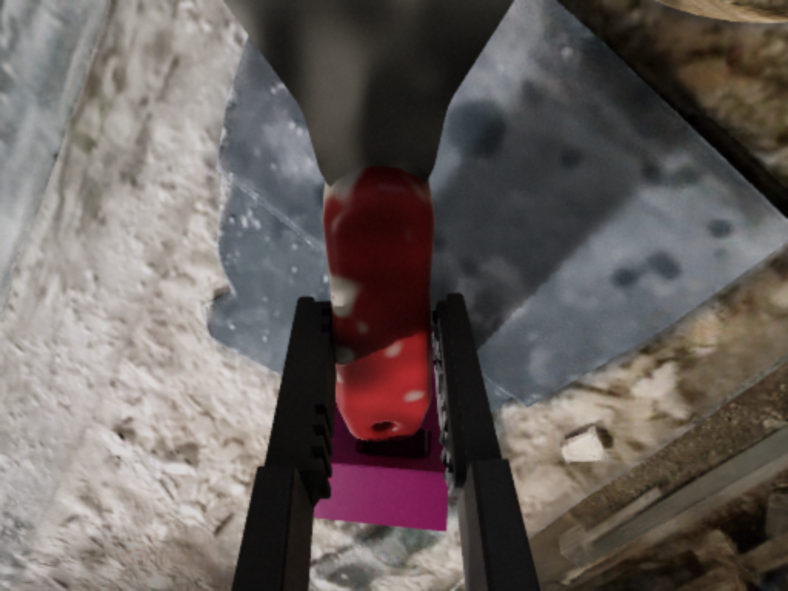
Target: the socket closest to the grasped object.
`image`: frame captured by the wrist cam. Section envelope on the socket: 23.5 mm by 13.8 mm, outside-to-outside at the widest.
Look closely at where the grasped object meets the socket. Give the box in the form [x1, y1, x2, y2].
[250, 190, 570, 510]
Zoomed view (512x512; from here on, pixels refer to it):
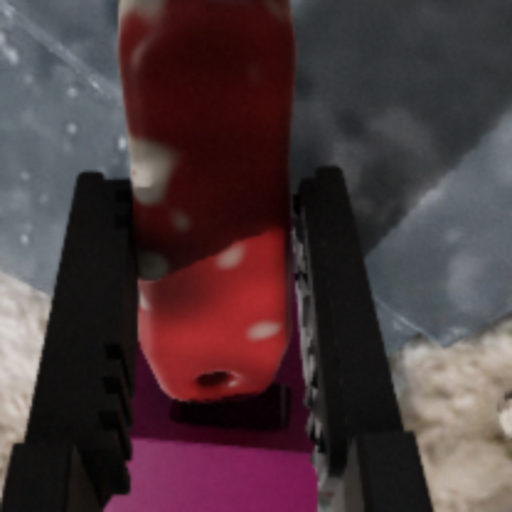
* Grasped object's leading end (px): (216, 374)
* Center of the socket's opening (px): (231, 403)
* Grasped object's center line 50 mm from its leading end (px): (212, 243)
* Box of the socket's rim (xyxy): [166, 375, 293, 433]
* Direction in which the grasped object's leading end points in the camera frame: [0.00, 0.60, 0.80]
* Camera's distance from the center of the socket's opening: 16.3 cm
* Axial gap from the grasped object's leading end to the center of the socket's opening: 0.5 cm
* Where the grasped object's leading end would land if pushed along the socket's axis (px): (216, 392)
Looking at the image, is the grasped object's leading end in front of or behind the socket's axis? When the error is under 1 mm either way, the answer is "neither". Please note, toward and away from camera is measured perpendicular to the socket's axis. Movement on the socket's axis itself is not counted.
Behind
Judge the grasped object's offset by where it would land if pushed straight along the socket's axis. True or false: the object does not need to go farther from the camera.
True
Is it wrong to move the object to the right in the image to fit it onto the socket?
No
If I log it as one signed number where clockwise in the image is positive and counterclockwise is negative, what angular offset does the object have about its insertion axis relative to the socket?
-11°
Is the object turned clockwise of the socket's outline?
No.
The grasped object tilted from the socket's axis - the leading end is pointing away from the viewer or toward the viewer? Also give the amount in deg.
Away, 28°
